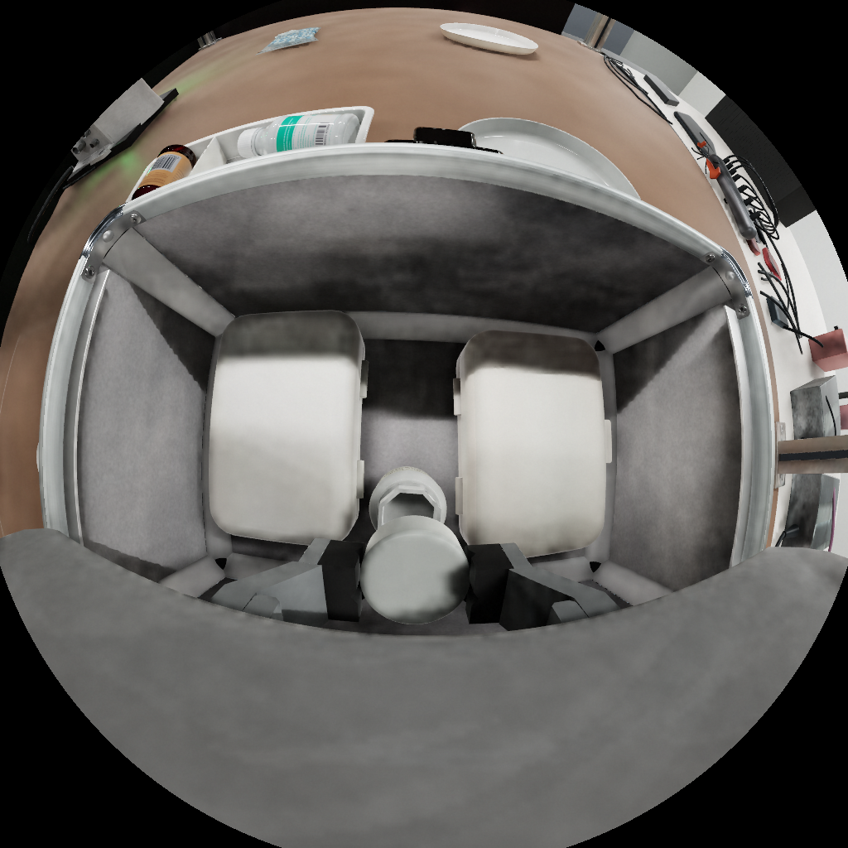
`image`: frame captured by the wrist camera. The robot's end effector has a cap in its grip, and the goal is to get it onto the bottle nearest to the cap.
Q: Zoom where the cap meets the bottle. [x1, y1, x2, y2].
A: [310, 470, 480, 640]
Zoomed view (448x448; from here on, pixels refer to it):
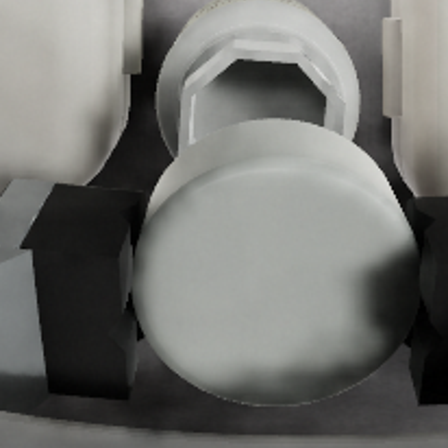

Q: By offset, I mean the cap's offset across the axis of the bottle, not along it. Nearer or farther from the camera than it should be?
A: farther

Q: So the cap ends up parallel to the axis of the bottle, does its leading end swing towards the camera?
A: no

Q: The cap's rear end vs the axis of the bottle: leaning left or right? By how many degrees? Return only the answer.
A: left, 1°

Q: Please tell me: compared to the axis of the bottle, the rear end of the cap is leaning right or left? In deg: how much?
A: left, 1°

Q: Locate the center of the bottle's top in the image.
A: (261,131)

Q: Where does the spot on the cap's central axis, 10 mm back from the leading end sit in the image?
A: (276,277)

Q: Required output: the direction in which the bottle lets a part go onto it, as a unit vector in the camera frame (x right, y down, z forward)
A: [-0.07, 0.08, 0.99]

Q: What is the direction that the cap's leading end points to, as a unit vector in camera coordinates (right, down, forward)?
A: [-0.07, 0.00, 1.00]

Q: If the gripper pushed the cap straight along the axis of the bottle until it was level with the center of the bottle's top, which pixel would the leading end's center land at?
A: (266,186)
